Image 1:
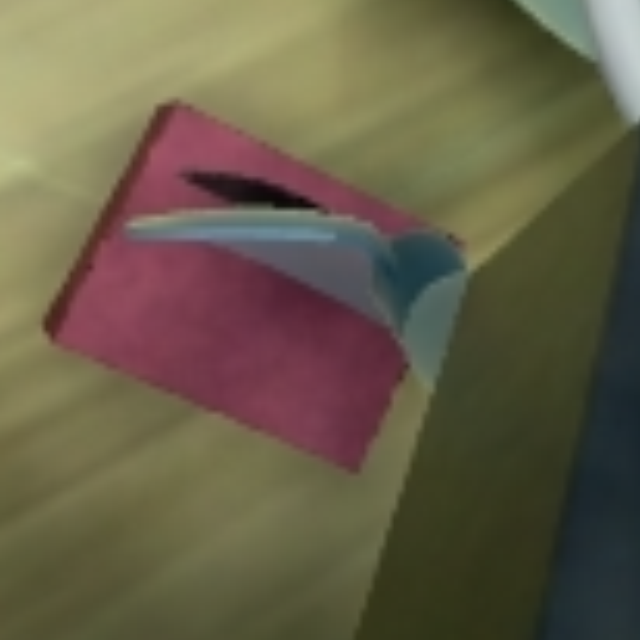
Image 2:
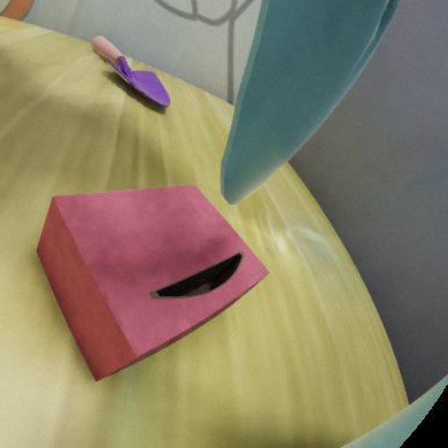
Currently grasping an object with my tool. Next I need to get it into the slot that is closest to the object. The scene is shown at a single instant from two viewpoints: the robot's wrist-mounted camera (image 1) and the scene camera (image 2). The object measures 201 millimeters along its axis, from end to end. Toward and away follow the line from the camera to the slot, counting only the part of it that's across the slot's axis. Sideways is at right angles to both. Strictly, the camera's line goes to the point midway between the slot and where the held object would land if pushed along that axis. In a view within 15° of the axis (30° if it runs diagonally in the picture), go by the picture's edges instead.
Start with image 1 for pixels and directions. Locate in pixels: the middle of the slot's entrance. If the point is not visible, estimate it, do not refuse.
(294, 212)
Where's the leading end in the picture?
(284, 268)
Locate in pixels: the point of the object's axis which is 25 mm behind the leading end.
(317, 271)
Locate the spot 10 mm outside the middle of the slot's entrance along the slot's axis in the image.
(305, 215)
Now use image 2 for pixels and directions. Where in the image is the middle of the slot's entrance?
(212, 278)
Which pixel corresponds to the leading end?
(233, 202)
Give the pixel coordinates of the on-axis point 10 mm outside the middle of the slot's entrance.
(233, 257)
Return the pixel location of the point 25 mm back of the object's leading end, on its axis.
(293, 127)
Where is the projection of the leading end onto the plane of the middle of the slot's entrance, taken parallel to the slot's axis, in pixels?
(194, 250)
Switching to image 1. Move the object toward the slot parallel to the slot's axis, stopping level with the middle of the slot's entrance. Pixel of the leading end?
(263, 260)
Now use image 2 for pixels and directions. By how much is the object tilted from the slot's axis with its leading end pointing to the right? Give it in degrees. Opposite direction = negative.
-3.8
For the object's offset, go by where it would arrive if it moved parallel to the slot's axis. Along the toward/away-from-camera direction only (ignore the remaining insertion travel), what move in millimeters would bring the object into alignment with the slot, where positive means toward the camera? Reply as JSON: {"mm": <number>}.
{"mm": 3.8}
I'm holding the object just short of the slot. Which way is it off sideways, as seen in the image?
Left.
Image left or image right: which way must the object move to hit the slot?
Image right
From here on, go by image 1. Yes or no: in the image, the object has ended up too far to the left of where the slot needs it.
Yes
